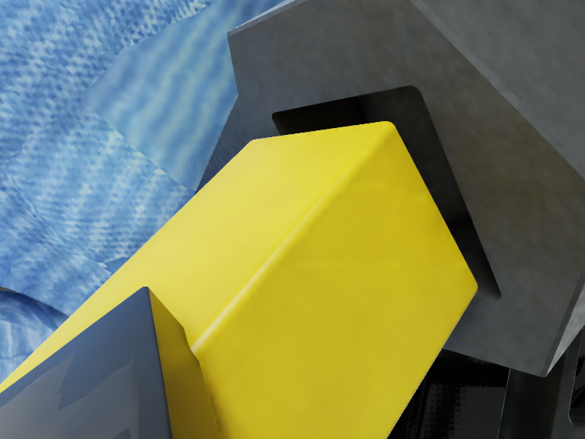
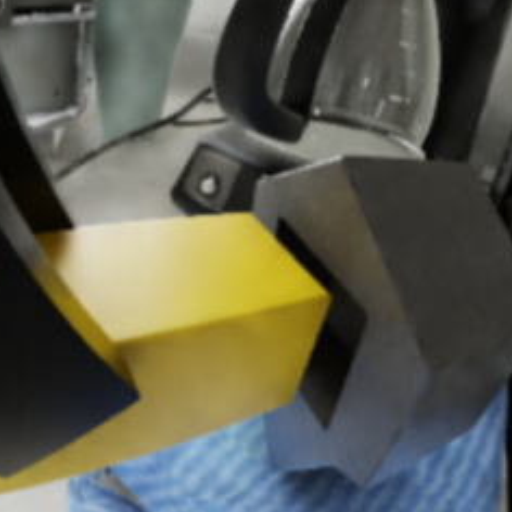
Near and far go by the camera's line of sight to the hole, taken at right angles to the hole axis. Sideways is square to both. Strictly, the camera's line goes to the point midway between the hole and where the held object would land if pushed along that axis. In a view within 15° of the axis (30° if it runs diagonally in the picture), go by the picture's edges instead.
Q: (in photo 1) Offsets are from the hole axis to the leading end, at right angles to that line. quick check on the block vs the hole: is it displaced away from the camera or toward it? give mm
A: toward the camera, 5 mm
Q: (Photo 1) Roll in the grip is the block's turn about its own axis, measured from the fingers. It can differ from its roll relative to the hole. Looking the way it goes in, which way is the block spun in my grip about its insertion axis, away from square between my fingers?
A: Clockwise
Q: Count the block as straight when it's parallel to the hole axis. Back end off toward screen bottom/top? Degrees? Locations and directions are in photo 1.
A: Toward screen bottom, 9°
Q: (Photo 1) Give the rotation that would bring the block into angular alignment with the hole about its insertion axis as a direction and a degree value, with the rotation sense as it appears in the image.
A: anticlockwise 2 deg
